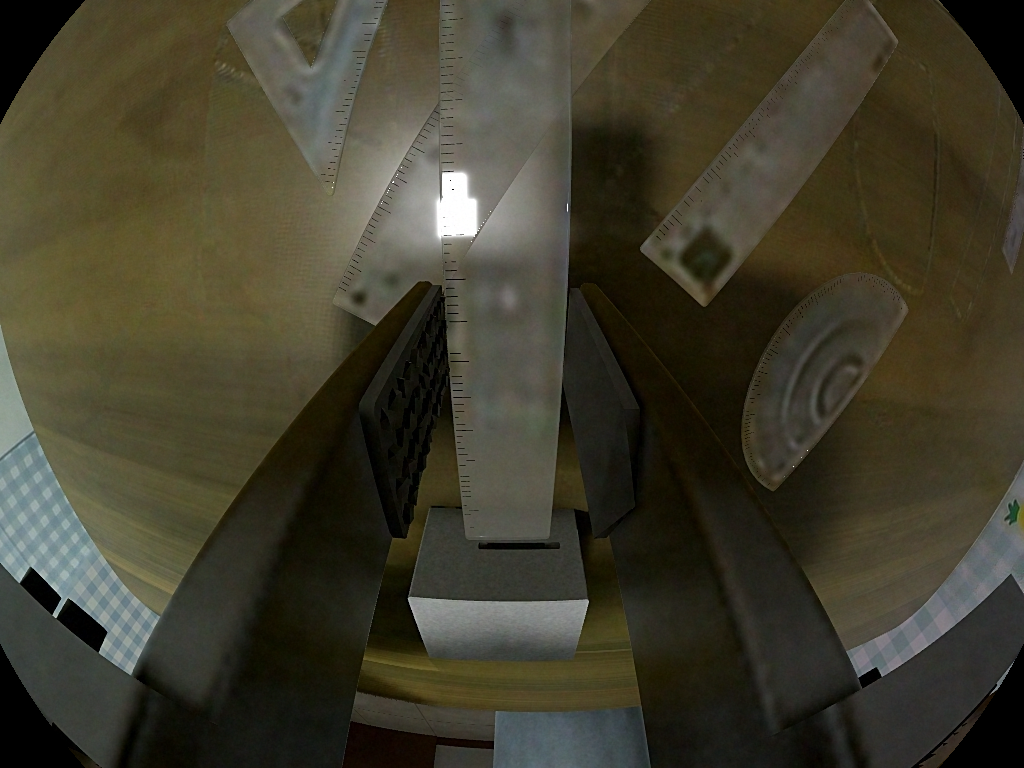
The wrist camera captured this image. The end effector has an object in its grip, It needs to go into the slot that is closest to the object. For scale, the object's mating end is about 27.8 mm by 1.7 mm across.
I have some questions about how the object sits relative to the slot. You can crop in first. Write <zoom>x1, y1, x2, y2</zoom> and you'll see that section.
<zoom>300, 220, 690, 610</zoom>
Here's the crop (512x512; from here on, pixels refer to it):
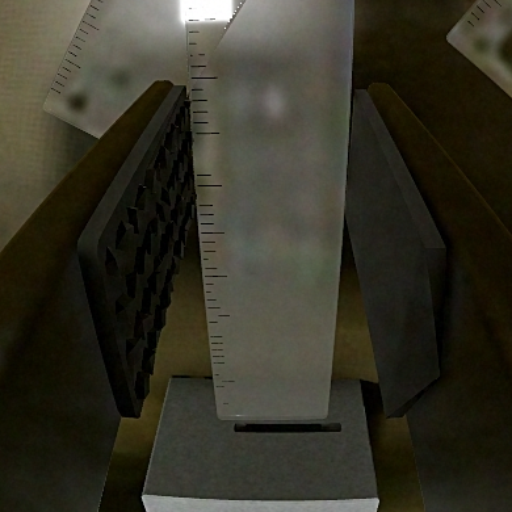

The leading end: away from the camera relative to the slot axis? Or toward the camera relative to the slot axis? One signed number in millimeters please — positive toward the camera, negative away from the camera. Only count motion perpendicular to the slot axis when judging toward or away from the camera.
5.6

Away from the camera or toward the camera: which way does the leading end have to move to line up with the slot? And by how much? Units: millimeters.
away, 5.6 mm
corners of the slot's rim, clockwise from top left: [234, 423], [340, 422], [341, 431], [233, 432]

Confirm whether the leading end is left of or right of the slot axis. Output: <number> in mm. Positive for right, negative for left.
-4.2
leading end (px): [271, 419]
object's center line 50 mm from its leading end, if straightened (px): [269, 248]

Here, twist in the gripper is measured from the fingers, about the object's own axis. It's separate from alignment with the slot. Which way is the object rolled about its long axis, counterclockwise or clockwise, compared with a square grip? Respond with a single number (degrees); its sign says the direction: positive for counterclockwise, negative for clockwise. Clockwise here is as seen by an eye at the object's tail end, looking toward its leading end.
-0.5
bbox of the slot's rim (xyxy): [233, 422, 341, 432]
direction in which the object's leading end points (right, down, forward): [0.00, 0.89, 0.46]
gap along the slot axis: 9.8 mm

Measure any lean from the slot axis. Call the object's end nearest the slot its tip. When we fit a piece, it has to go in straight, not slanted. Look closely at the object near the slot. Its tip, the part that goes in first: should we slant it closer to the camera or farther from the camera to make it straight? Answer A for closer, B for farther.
A
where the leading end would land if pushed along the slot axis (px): [272, 443]

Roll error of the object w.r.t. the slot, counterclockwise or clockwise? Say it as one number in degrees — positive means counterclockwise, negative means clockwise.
-0.2
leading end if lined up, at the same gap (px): [288, 404]
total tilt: 1.9°
